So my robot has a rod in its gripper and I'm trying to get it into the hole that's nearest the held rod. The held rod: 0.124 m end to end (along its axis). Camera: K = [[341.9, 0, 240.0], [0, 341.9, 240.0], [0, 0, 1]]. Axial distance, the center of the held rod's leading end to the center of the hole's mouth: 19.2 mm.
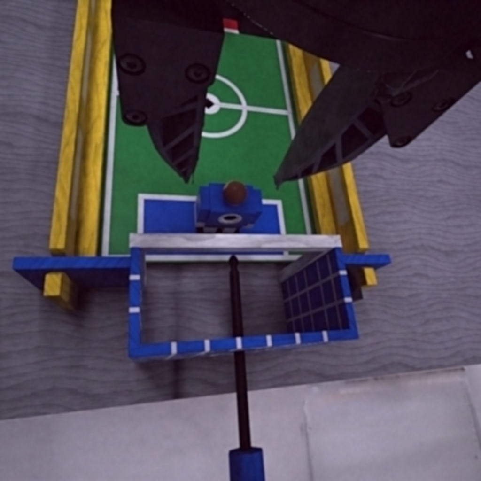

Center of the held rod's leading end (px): [233, 255]
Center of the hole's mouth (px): [230, 219]
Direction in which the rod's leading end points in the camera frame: [-0.07, -0.93, 0.35]
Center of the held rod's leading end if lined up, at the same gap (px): [232, 254]
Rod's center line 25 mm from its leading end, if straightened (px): [237, 306]
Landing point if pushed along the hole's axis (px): [230, 220]
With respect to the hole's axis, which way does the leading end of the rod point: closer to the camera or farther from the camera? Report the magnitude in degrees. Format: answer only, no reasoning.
1° farther
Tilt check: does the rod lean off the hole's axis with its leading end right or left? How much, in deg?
1° right
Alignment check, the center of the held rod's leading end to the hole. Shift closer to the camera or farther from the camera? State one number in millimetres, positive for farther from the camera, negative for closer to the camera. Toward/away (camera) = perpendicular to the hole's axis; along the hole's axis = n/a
-1.5
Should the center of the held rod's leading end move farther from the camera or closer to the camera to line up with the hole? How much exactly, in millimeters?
1.5 mm closer
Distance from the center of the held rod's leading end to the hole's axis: 1.5 mm
